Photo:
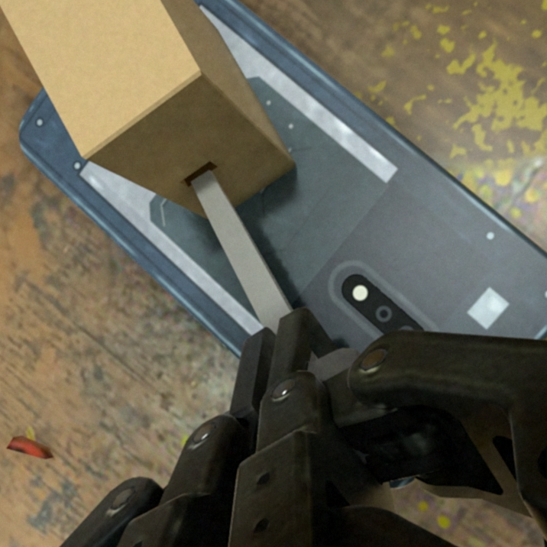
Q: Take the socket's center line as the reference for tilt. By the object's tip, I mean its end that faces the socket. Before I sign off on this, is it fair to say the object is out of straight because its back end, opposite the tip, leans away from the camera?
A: Yes
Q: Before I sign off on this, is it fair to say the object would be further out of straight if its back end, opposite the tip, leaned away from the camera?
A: Yes
